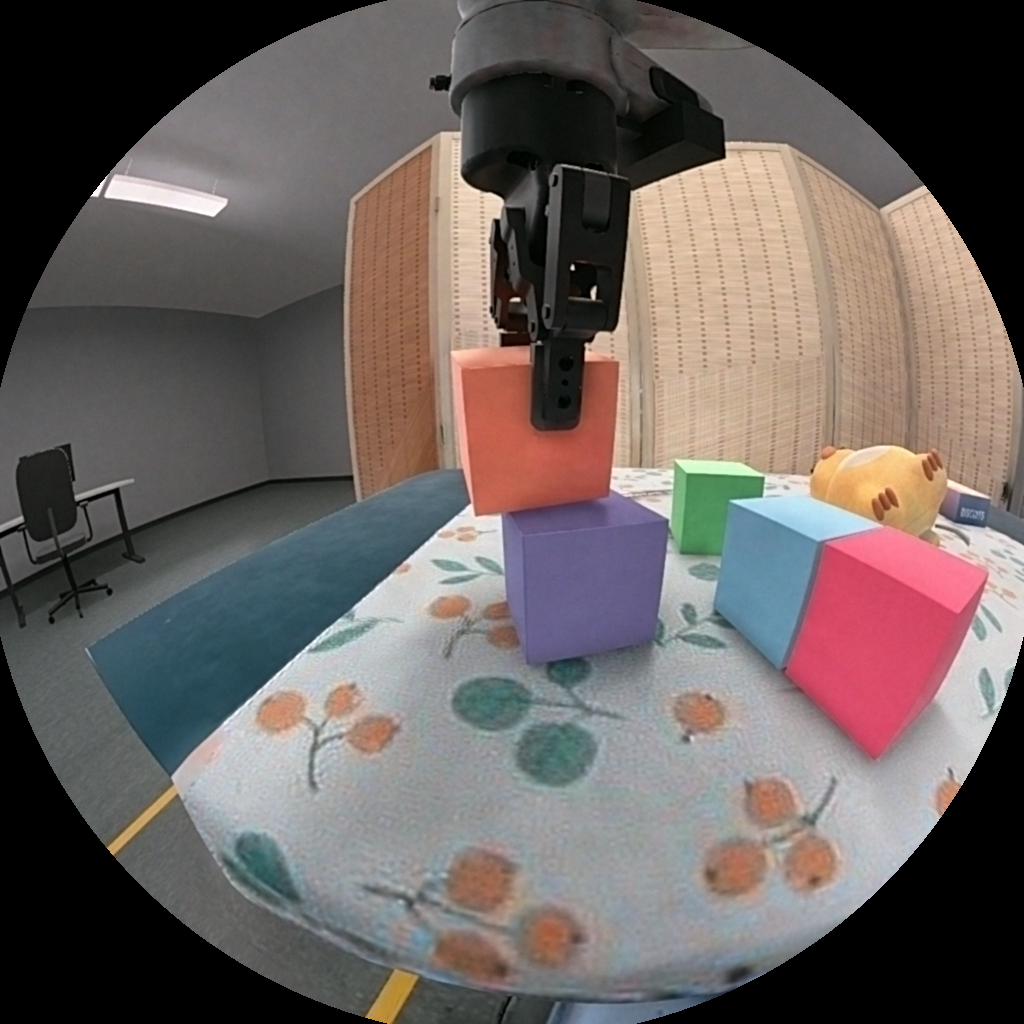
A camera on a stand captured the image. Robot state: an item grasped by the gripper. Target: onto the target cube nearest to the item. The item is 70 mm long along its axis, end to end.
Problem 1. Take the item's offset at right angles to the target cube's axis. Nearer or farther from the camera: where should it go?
nearer
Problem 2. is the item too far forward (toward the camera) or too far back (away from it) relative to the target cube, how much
too far back, 20.6 mm
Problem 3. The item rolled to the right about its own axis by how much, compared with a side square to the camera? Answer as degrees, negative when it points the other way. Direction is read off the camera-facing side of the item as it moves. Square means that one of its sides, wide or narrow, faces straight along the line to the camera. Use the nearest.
14
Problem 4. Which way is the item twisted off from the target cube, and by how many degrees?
Counterclockwise, 3°
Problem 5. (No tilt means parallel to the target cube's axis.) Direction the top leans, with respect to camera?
Toward the camera.
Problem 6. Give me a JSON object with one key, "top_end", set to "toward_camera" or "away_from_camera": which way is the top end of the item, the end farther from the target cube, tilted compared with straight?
{"top_end": "toward_camera"}
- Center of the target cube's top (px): (575, 506)
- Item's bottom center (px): (527, 476)
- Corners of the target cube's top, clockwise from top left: (499, 496), (610, 487), (670, 519), (521, 535)
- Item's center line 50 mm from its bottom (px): (525, 390)
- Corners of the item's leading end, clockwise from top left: (461, 460), (564, 448), (609, 497), (475, 517)
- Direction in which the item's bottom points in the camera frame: [0.04, 0.85, 0.53]
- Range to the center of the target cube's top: 19.1 cm
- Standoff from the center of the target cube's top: 12.5 mm
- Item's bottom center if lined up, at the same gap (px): (575, 482)
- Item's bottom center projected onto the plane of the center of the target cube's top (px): (528, 497)
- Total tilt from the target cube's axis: 16°
